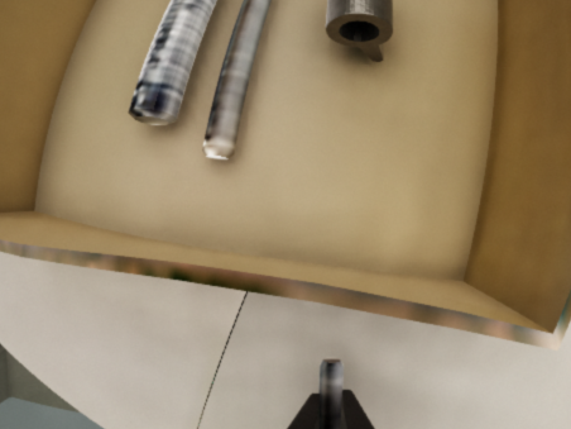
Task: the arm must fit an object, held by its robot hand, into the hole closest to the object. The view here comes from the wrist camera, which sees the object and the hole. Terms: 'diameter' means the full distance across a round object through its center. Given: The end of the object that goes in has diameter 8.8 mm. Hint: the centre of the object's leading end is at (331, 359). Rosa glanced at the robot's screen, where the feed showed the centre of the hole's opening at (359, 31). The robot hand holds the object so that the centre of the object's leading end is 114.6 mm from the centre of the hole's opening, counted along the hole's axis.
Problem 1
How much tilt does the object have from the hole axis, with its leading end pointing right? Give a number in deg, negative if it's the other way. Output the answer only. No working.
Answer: 0
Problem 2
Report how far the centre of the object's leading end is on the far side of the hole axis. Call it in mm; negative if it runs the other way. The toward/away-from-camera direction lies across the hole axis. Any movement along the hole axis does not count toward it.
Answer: -0.3
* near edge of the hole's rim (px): (360, 20)
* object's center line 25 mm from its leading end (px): (329, 422)
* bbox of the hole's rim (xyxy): [339, 20, 379, 41]
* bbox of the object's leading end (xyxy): [320, 356, 343, 363]
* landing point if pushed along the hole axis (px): (344, 30)
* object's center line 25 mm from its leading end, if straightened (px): (329, 420)
